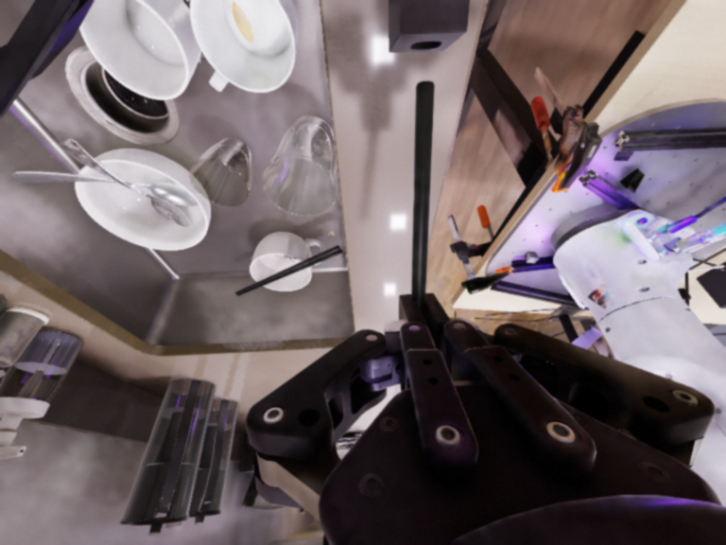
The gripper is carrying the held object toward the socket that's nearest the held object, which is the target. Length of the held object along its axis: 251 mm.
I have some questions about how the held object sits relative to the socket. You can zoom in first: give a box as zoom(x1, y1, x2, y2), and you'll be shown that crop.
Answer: zoom(340, 0, 520, 180)
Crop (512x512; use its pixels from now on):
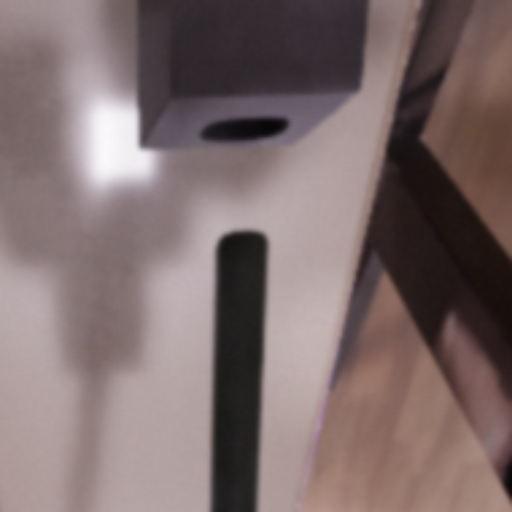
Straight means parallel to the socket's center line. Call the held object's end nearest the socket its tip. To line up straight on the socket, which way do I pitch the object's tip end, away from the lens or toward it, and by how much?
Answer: Toward the lens, 7°
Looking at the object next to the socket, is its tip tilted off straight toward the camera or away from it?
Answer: Its tip is tilted off away from the camera.
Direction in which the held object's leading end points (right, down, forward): [-0.03, -0.95, -0.31]
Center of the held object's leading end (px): (241, 235)
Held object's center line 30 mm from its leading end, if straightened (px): (233, 448)
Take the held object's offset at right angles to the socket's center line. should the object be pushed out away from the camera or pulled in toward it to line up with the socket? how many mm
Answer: pushed out away from the camera, 8.3 mm
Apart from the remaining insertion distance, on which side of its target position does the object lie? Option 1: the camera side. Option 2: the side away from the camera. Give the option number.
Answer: 1
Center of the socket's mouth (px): (244, 130)
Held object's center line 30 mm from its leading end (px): (235, 448)
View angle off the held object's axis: 76°
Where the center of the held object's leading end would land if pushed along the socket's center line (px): (246, 114)
